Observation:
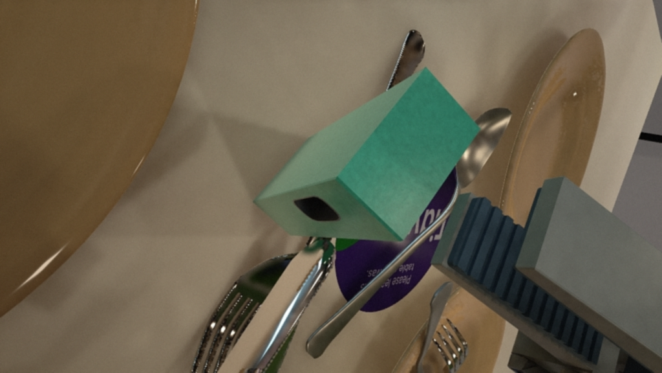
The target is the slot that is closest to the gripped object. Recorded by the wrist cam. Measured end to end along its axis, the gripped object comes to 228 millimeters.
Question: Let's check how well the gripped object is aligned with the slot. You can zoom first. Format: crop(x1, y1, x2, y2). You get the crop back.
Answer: crop(190, 133, 430, 373)
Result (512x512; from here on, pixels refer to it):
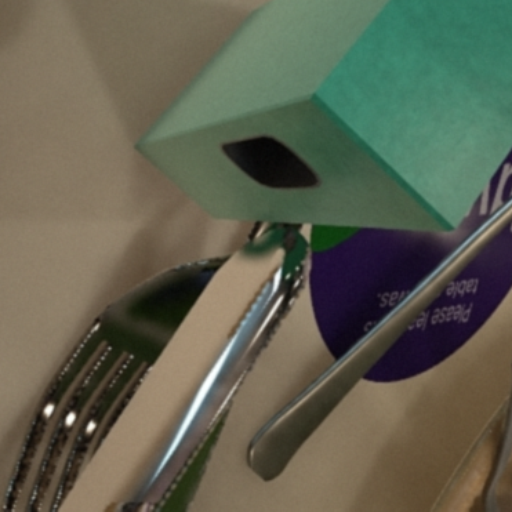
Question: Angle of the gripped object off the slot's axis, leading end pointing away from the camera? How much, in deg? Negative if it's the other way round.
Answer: +8.1
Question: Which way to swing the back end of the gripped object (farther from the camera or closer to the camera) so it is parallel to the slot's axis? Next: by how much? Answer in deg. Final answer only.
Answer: 8.1° farther
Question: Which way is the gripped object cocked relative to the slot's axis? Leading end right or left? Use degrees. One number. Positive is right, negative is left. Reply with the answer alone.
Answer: -3.3
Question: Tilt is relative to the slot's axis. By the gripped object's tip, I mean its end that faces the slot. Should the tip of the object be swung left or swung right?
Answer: It should be swung right.
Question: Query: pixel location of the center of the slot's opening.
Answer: [267, 164]
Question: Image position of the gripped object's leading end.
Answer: [288, 235]
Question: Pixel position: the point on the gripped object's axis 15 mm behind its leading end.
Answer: [222, 334]
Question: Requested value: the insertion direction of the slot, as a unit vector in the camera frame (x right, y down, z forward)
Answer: [0.60, -0.74, 0.32]
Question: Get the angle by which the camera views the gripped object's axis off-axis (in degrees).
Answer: 69.9
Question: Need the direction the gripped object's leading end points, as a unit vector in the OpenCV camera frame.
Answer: [0.52, -0.72, 0.45]
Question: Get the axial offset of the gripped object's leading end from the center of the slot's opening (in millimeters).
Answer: 6
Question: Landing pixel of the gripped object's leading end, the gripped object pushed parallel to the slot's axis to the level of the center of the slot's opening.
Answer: [315, 200]
